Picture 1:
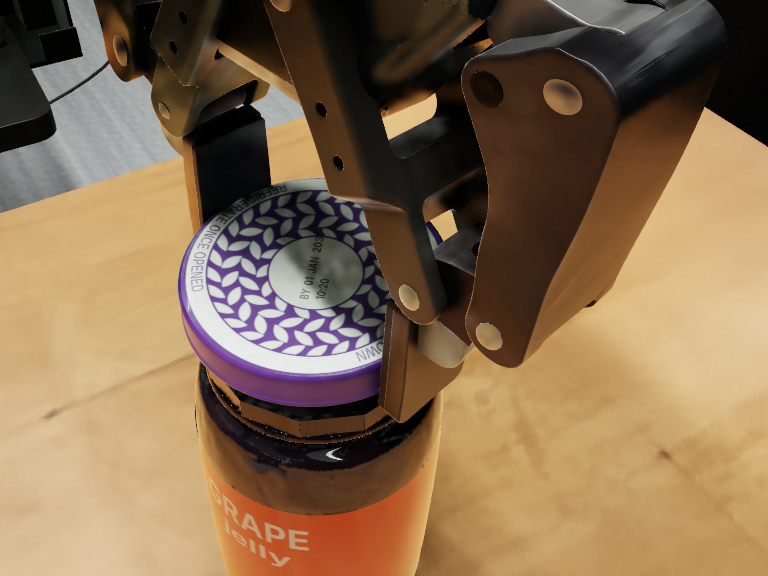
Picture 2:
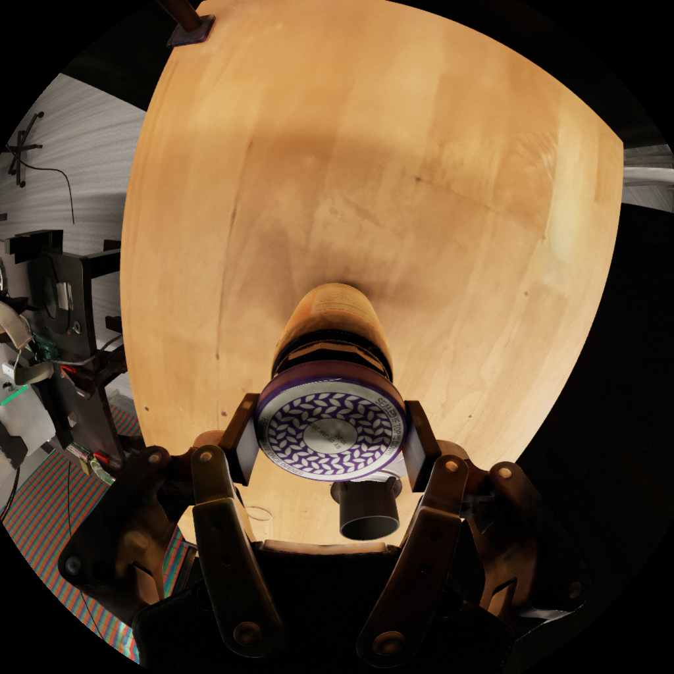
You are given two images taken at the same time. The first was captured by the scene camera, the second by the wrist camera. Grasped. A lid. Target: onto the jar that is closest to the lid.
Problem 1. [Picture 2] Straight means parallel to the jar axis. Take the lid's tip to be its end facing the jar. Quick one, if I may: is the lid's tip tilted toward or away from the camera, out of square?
Toward
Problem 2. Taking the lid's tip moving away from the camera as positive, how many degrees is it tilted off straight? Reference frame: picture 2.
-4°
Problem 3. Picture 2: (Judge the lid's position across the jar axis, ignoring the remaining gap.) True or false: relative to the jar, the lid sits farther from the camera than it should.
True
